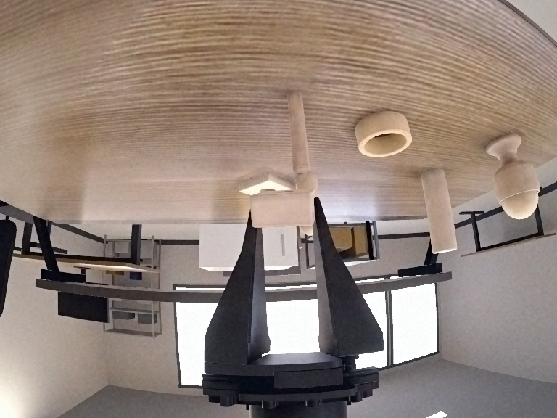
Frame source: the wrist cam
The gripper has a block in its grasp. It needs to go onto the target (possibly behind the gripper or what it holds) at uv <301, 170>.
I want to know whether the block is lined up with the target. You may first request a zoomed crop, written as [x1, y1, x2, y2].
[220, 120, 330, 230]
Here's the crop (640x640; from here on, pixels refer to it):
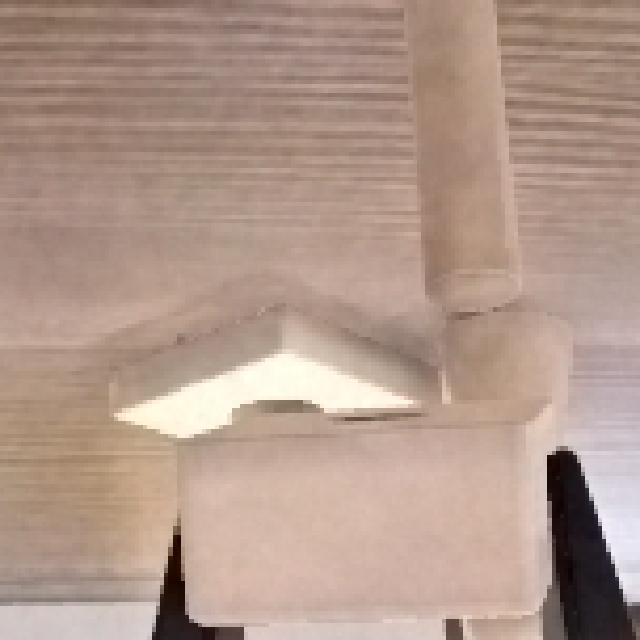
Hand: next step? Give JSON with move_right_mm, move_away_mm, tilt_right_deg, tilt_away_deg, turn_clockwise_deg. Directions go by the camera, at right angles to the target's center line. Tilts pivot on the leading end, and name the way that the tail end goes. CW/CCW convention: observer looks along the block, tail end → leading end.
{"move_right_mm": 9.4, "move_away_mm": -4.7, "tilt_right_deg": 0, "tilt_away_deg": -23, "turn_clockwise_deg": 0}
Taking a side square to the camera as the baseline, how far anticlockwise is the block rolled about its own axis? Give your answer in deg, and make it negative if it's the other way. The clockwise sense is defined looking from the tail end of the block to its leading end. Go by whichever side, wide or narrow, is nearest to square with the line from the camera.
10
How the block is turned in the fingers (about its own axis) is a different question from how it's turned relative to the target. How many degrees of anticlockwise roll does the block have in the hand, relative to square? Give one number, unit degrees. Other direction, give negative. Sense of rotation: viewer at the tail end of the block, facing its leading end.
9
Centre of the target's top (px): (474, 293)
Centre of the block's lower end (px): (376, 417)
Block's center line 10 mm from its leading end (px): (384, 528)
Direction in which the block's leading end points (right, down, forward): [-0.07, -0.99, -0.13]
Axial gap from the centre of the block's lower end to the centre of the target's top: 9 mm
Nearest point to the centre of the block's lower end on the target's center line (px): (482, 392)
